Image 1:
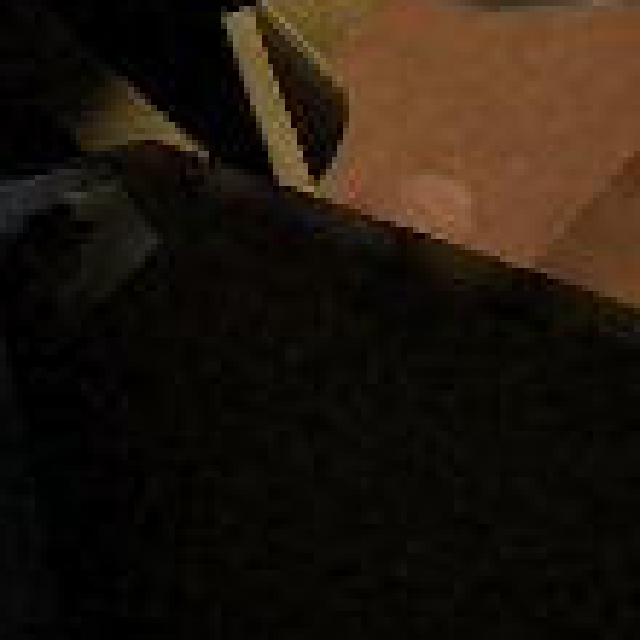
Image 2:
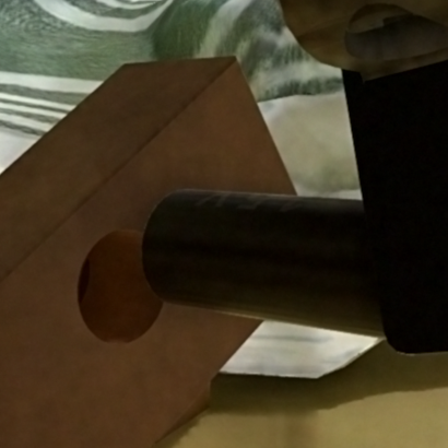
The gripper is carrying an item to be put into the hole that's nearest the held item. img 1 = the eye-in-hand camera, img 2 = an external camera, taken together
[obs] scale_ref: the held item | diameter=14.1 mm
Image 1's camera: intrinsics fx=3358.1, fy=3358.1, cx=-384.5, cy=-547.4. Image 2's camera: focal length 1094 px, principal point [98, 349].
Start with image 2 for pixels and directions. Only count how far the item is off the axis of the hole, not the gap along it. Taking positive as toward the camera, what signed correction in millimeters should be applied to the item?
-1.9 mm

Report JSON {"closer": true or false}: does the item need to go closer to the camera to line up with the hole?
{"closer": false}

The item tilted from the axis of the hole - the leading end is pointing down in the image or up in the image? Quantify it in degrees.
Down, 1°

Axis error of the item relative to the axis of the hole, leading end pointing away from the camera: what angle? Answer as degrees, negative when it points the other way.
-6

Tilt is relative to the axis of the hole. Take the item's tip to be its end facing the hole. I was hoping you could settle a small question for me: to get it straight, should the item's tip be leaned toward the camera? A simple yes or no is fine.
No

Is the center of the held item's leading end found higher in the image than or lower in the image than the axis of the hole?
Higher
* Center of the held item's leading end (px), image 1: [270, 194]
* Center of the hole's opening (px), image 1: [357, 270]
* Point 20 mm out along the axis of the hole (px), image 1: [152, 9]
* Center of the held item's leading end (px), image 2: [170, 246]
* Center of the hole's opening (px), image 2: [123, 287]
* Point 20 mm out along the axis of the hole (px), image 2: [231, 306]
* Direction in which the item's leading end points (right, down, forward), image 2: [-0.69, -0.15, 0.70]
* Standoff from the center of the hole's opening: 10.0 mm
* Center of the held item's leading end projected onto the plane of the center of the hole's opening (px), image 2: [119, 240]
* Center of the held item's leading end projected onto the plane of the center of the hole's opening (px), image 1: [374, 327]
